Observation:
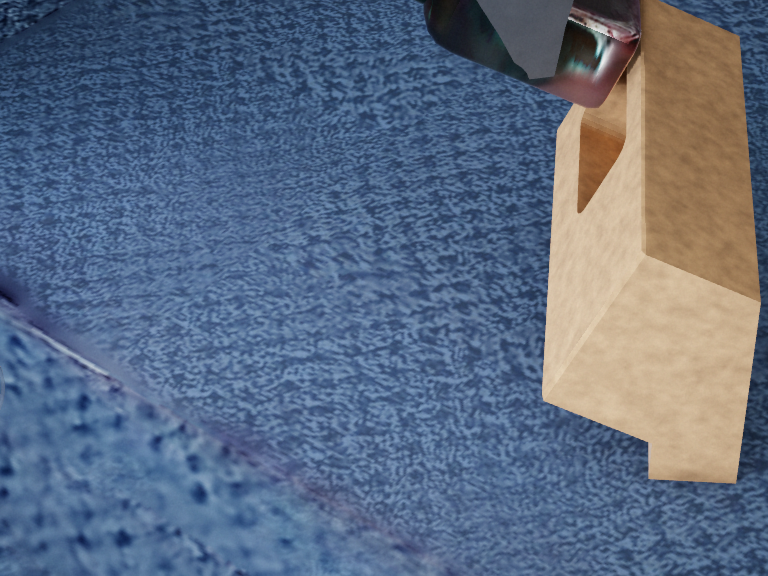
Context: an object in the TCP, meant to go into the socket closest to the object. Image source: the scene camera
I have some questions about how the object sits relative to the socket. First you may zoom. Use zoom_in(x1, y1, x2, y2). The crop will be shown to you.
zoom_in(438, 0, 768, 330)
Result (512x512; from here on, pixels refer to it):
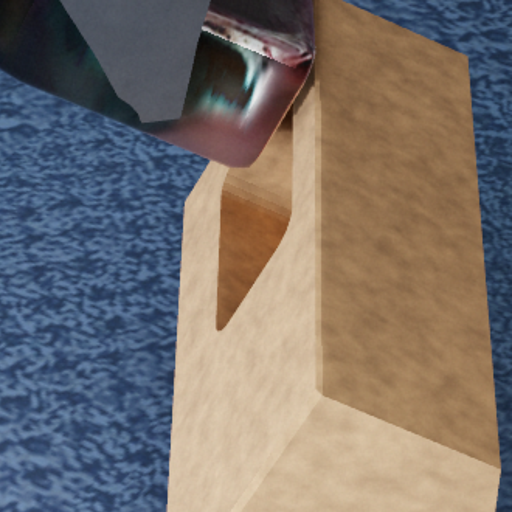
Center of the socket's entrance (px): [255, 200]
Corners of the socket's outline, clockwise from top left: [293, 64], [292, 225], [215, 343], [221, 179]
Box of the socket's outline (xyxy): [215, 64, 293, 343]
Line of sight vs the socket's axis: 75°
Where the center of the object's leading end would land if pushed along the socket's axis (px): [289, 61]
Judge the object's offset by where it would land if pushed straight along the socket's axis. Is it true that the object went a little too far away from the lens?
Yes
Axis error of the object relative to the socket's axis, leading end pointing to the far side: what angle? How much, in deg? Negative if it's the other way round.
1
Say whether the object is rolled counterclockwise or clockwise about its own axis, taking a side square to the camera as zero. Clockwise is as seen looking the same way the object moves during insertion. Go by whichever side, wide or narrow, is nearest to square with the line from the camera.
Clockwise
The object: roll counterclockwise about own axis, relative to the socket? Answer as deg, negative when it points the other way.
2
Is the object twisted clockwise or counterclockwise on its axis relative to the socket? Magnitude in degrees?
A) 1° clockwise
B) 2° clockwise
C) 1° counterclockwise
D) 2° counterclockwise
D
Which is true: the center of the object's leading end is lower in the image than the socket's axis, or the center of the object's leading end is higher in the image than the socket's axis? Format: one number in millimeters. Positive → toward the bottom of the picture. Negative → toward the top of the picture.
-17.4
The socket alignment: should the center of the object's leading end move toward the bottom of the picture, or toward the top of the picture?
Down
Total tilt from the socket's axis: 1°
